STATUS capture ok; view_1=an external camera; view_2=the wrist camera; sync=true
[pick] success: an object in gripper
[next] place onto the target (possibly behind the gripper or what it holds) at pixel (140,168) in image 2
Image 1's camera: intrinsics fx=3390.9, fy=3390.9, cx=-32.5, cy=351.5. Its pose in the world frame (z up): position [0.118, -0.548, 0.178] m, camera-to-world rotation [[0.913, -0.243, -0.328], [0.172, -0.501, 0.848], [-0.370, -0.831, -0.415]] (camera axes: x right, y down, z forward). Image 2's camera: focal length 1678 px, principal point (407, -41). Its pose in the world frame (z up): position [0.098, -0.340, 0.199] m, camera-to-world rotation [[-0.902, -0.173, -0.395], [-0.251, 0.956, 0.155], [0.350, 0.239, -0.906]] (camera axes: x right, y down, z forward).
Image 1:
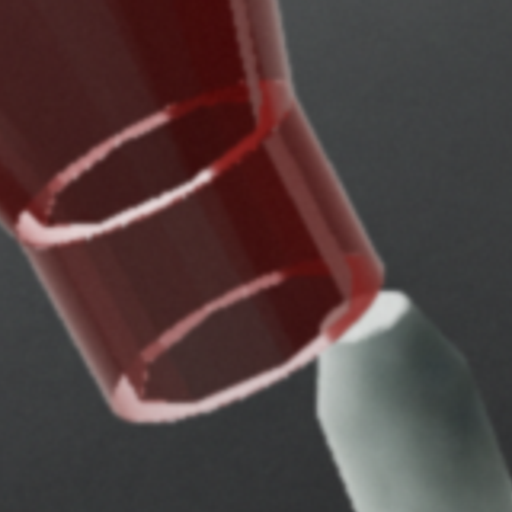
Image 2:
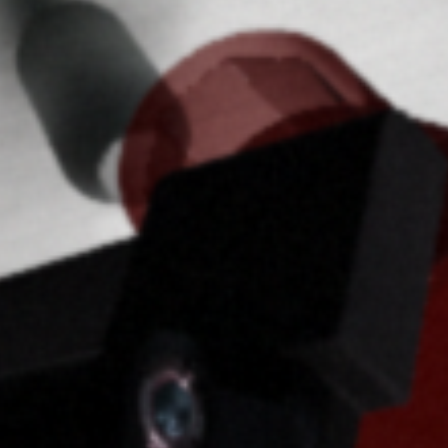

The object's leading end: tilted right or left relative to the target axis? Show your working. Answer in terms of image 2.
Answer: Leading end at (247, 152)
30 mm back along its center line: (375, 305)
If it were straight, that would be at (342, 275)
The difference has a component of 35.0 px right
At about 11.41 px/mm, that's 35.0 / 11.41 = 3.1 mm
Its tail end leans asin(3.1 / 30) = 6° that way, so its leading end points left
Answer: Left

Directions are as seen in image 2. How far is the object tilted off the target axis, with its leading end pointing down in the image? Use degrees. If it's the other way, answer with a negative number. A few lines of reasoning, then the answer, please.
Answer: Leading end at (247, 152)
30 mm back along its center line: (375, 305)
If it were straight, that would be at (342, 275)
The difference has a component of 37.4 px down in the image
At about 10.9 px/mm, that's 37.4 / 10.9 = 3.4 mm
Its tail end leans asin(3.4 / 30) = 7° that way, so its leading end points up in the image
Answer: -7
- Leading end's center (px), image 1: (247, 338)
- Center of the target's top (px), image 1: (363, 314)
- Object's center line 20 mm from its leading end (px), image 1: (143, 144)
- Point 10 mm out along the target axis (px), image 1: (326, 217)
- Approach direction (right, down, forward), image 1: [0.37, 0.83, 0.42]
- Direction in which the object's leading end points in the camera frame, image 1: [0.47, 0.83, 0.30]
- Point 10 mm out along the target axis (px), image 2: (162, 206)
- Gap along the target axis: 2.5 mm
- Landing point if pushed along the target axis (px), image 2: (240, 143)
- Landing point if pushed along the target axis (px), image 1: (257, 362)

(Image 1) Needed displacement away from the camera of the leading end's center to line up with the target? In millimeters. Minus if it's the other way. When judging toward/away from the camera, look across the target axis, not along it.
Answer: 1.3
